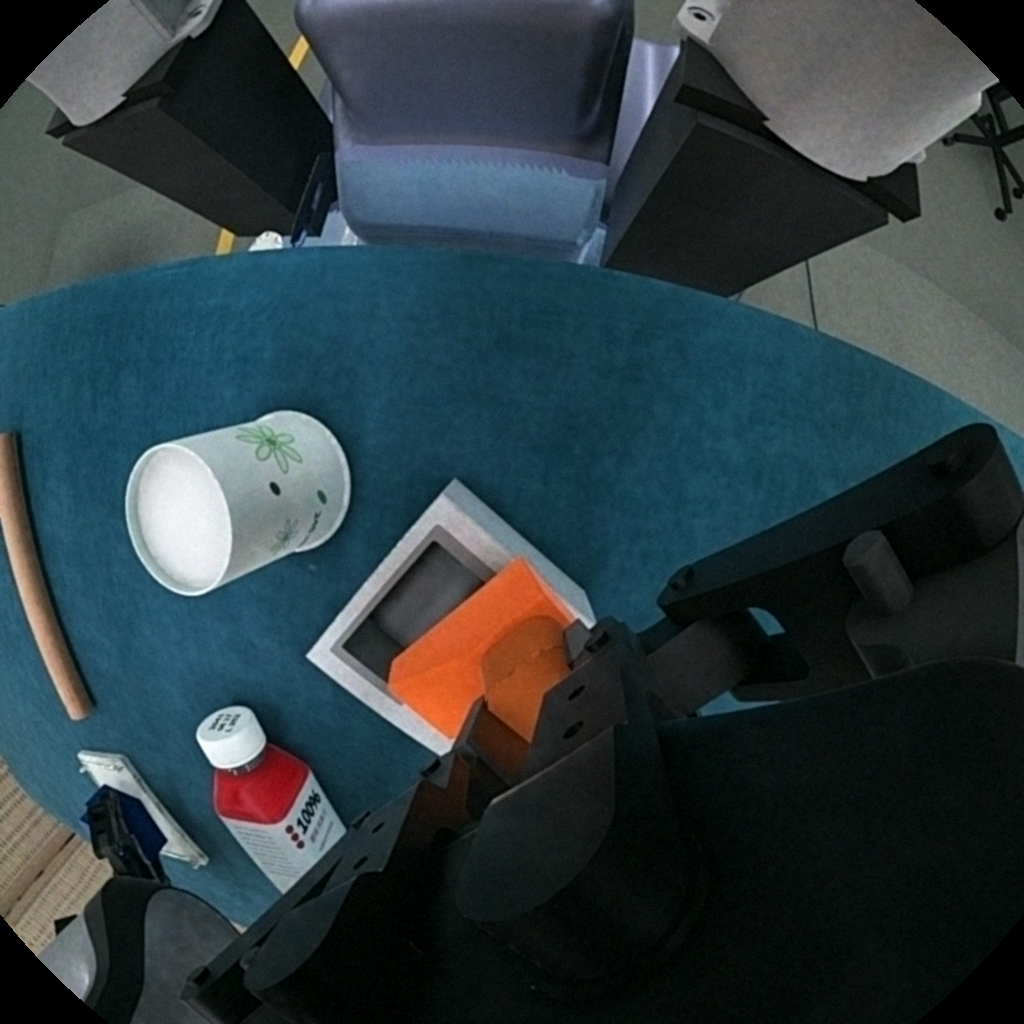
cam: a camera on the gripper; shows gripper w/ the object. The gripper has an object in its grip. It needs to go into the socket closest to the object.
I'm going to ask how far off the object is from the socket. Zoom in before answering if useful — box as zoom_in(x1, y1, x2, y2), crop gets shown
zoom_in(310, 410, 790, 890)
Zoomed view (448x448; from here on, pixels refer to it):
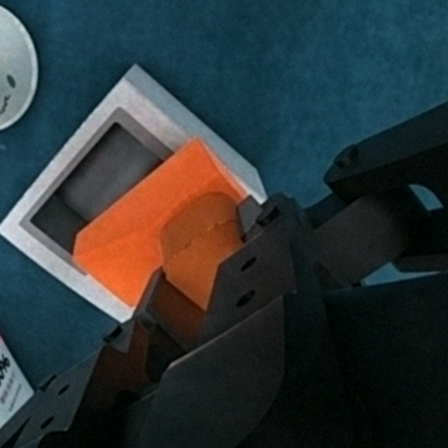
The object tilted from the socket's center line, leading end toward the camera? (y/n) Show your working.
Leading end at [160, 214]
30 mm back along its center line: [168, 254]
If it were straight, that would be at [155, 257]
The difference has a component of 5.4 px toward the camera
At about 2.43 px/mm, that's 5.4 / 2.43 = 2.2 mm
Its back end leans asin(2.2 / 30) = 4° that way, so its leading end points away from the camera
Answer: No
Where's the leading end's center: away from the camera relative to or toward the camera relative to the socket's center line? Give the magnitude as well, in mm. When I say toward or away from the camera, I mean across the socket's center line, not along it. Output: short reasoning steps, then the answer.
Leading end at [160, 214], socket at [99, 200]
Gap along the axis ≈ 14.8 mm
Pushed straight in, it lands at [162, 198]
Its miss has a component of 20.1 px toward the camera
Scale that way ≈ 2.01 px/mm
Offset = 20.1 / 2.01 = 10.0 mm
Answer: Toward, 10.0 mm
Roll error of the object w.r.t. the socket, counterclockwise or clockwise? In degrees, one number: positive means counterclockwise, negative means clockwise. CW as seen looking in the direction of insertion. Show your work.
Across its leading end, its midline runs from [103, 259] to [222, 164]
Matched to the socket, that would run from [111, 266] to [214, 156]
So it's rolled about 8° clockwise
Answer: -8
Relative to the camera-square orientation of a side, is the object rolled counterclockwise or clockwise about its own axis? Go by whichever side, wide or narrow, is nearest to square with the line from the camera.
Counterclockwise
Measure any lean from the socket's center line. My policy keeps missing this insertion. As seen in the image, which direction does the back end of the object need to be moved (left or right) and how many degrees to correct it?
Left, 8 degrees
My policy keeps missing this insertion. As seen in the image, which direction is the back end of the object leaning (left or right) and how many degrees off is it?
Right, 8 degrees
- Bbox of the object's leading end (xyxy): [75, 135, 246, 282]
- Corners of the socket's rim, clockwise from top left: [115, 120], [180, 174], [87, 266], [28, 221]
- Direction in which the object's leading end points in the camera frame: [-0.15, -0.18, 0.97]
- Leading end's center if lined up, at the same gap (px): [92, 216]
